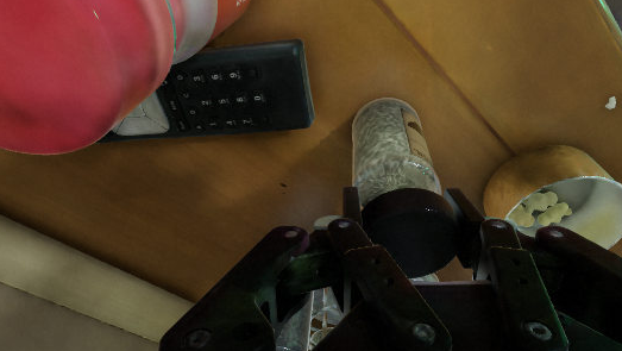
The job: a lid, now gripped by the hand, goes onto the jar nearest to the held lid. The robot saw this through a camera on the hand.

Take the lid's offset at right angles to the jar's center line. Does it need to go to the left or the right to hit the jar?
left

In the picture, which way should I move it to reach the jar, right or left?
left

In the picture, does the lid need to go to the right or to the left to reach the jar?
It needs to go to the left.

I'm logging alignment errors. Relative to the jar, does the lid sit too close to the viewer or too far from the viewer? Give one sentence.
It sits too far from the viewer.
